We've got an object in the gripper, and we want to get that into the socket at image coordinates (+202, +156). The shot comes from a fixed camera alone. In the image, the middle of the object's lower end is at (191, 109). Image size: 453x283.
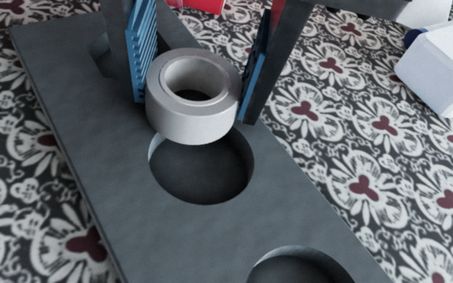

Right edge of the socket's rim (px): (254, 166)
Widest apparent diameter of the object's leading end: 89 px
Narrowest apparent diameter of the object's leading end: 67 px
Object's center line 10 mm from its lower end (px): (193, 93)
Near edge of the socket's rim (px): (194, 204)
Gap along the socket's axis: 1 mm
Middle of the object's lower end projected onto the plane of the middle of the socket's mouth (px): (190, 110)
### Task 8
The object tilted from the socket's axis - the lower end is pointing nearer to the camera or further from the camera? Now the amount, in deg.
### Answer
0°
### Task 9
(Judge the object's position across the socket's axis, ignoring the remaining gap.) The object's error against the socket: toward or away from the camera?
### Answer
Away
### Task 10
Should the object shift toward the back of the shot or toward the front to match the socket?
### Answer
Toward the front
